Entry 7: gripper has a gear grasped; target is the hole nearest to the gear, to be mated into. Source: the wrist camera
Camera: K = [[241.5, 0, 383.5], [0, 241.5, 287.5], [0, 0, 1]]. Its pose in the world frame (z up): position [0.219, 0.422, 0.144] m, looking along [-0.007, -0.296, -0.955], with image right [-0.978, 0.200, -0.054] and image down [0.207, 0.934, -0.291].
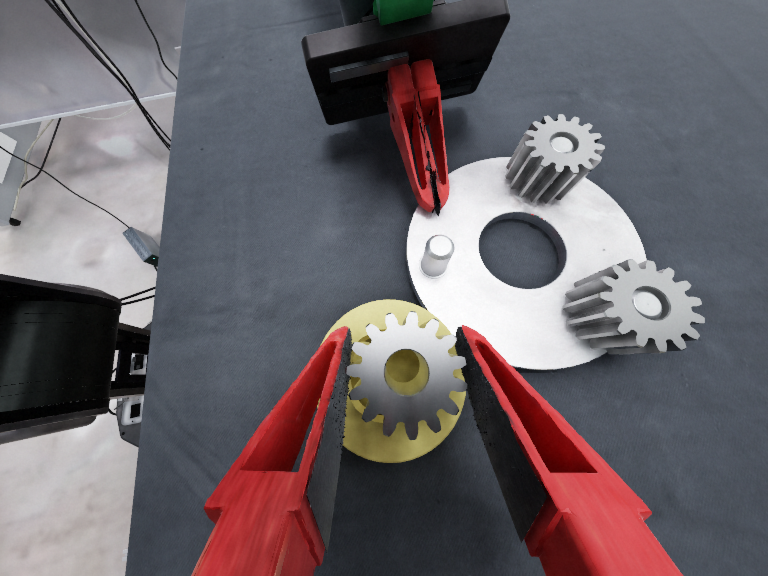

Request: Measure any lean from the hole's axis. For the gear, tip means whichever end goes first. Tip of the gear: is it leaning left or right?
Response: Left.
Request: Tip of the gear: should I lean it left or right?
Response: Right.
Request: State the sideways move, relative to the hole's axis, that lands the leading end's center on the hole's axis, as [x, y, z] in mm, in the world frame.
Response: [7.5, 2.9, 0.0]
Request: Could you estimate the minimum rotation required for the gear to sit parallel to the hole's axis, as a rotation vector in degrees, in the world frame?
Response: [5, 1, 0]
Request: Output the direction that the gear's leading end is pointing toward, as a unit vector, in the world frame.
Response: [0.01, -0.09, -1.00]
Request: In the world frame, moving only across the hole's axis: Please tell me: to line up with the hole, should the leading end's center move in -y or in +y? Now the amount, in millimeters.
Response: +y, 3 mm
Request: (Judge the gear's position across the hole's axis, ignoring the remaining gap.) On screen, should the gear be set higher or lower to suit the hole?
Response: lower
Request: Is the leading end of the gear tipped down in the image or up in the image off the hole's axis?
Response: Up
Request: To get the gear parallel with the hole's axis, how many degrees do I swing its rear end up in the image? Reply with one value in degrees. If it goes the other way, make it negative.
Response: 4.8
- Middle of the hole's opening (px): [388, 373]
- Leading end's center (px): [402, 364]
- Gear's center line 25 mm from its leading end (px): [406, 371]
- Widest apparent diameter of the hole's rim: 95 px
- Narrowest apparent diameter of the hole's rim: 89 px
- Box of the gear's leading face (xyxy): [356, 317, 449, 415]
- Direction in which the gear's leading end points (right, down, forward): [0.02, 0.21, 0.98]
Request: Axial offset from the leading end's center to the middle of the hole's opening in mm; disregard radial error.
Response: Hard to tell from nearly end-on: roughly 0 to 12 mm. A side view would settle it.
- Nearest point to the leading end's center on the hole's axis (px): [387, 374]
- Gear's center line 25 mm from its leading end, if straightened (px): [404, 365]
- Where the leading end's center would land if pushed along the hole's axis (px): [402, 364]
